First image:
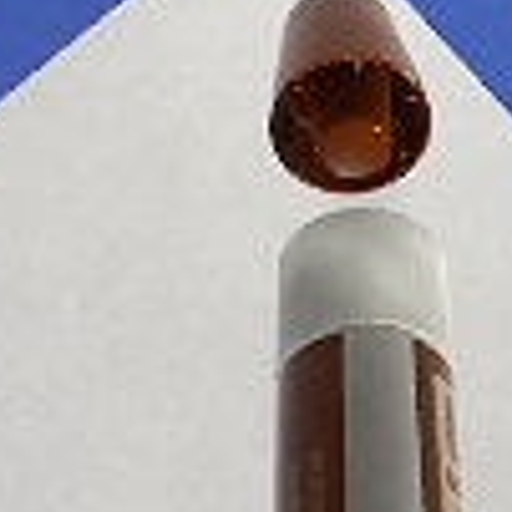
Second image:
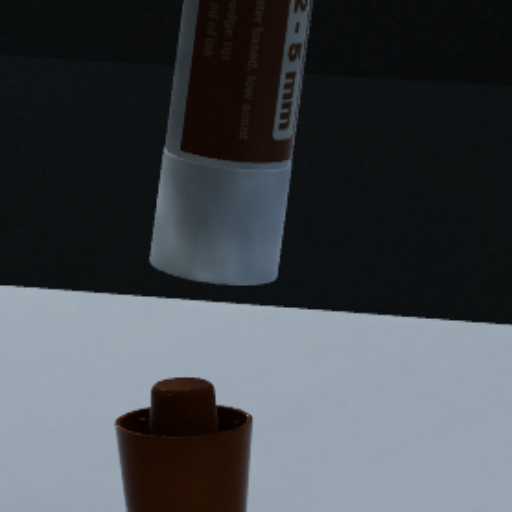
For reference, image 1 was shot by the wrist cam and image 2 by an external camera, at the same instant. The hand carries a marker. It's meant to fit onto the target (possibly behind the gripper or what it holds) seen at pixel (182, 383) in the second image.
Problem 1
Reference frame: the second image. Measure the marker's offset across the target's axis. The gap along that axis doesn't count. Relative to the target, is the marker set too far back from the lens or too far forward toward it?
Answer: Too far back from the lens, 1.7 mm.

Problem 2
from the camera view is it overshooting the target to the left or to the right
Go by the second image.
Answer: to the right

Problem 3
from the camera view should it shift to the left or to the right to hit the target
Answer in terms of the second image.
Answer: to the left

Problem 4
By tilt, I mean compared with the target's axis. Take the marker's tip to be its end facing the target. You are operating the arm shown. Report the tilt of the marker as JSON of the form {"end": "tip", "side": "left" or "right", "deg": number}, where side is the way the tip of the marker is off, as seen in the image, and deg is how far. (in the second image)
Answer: {"end": "tip", "side": "left", "deg": 9}

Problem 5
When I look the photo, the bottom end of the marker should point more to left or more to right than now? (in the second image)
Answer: right

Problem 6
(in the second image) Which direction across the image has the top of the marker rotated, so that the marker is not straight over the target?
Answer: Right
